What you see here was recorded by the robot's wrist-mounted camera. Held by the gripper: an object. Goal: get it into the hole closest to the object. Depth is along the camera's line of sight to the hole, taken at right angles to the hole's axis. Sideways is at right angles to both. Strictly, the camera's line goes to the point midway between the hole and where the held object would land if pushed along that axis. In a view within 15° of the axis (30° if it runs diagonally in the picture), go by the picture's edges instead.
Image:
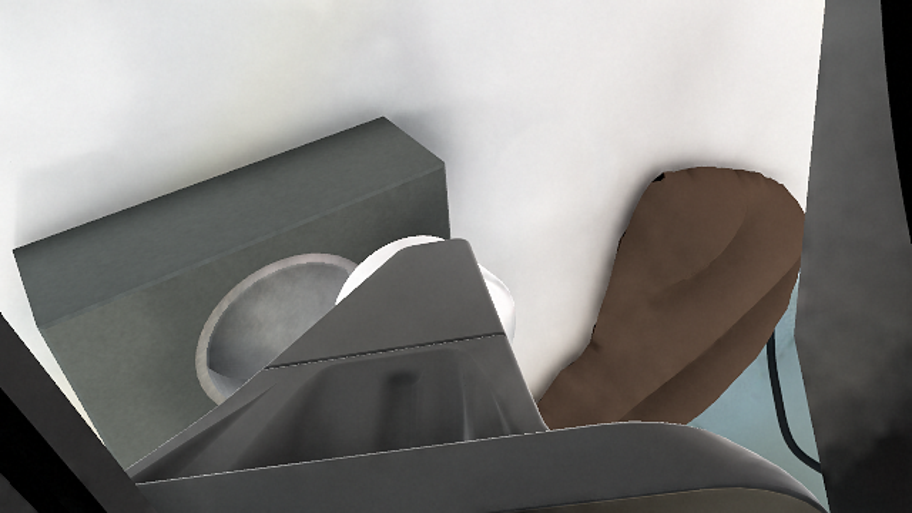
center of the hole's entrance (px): (293, 337)
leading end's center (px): (403, 303)
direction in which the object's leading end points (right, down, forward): [-0.51, -0.45, 0.73]
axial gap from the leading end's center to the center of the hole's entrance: 15.0 mm
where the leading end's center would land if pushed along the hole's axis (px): (362, 260)
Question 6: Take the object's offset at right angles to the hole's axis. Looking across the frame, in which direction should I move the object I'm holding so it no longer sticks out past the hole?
To the left.
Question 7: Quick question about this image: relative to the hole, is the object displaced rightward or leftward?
It's displaced rightward.
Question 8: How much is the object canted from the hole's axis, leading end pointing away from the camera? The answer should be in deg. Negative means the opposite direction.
+5
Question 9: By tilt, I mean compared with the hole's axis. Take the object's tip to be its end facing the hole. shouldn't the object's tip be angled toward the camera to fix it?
yes
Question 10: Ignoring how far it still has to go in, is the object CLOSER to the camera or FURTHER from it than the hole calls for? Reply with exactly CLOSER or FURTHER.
CLOSER
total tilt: 5 degrees
